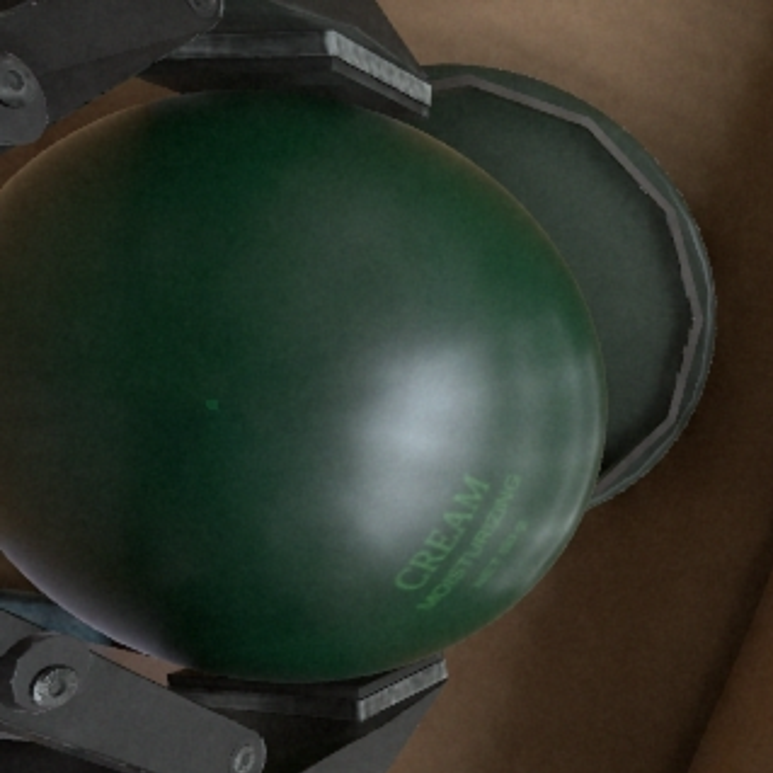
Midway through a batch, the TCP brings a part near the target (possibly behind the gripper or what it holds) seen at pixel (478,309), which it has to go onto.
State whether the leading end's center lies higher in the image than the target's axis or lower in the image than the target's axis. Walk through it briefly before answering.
Leading end at (309, 397), target at (478, 309)
Gap along the axis ≈ 27.4 mm
Pushed straight on, it lands at (358, 378)
Its miss has a component of 67.6 px down in the image
Scale that way ≈ 6.42 px/mm
Offset = 67.6 / 6.42 = 10.5 mm
Answer: lower
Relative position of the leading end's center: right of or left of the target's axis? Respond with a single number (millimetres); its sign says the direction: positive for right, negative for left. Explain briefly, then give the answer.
Leading end at (309, 397), target at (478, 309)
Gap along the axis ≈ 27.4 mm
Pushed straight on, it lands at (358, 378)
Its miss has a component of 127.5 px left
Scale that way ≈ 6.89 px/mm
Offset = 127.5 / 6.89 = 18.5 mm
Answer: -18.5
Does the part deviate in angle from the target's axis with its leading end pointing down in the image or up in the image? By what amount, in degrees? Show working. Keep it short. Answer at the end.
Leading end at (309, 397)
20 mm back along its center line: (248, 400)
If it were straight, that would be at (259, 415)
The difference has a component of 15.2 px up in the image
At about 8.84 px/mm, that's 15.2 / 8.84 = 1.7 mm
Its tail end leans asin(1.7 / 20) = 5° that way, so its leading end points down in the image
Answer: down, 5°
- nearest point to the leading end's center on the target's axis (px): (451, 314)
